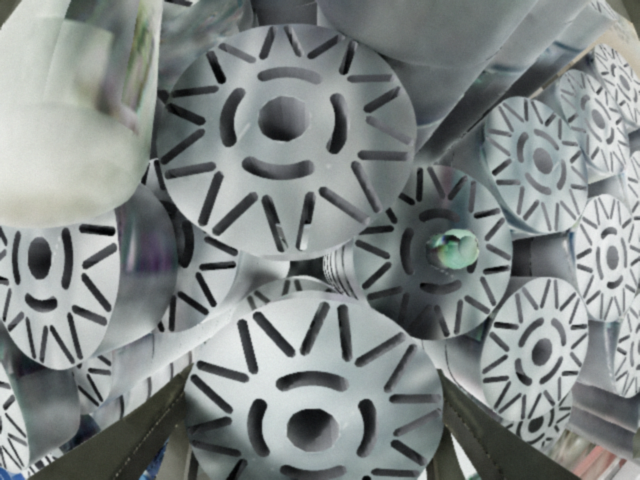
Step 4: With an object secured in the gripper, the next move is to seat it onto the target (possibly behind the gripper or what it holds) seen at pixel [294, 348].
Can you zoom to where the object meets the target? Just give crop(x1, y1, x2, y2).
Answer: crop(130, 170, 440, 480)
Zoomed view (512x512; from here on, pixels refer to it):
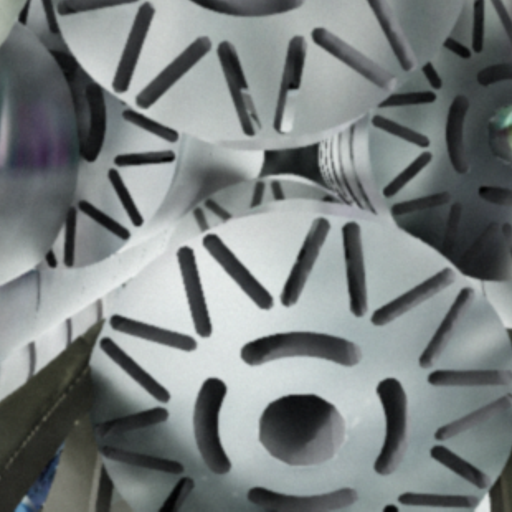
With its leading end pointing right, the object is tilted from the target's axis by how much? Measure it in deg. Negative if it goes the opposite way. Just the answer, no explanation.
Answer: 1
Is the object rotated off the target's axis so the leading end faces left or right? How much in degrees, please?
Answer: Right, 1°
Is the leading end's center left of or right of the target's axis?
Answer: Right
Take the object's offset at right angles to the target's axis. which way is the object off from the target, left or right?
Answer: right
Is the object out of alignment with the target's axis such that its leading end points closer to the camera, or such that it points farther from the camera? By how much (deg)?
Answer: Farther, 1°
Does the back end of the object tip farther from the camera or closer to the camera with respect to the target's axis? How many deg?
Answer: Closer, 1°
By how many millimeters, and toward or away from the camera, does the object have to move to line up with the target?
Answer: 2 mm toward the camera.
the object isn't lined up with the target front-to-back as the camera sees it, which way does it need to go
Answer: forward, toward the camera
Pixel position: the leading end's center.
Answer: (305, 352)
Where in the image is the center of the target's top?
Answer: (272, 294)
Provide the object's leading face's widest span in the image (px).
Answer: 305 px
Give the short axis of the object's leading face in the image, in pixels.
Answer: 277 px
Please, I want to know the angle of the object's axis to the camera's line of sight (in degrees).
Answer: 20°
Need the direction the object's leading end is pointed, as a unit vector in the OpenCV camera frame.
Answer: [0.00, 0.11, 0.99]
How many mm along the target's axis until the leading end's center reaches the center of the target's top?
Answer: 42 mm
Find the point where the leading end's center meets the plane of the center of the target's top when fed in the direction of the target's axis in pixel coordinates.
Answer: (305, 306)
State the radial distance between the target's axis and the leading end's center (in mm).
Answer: 11 mm
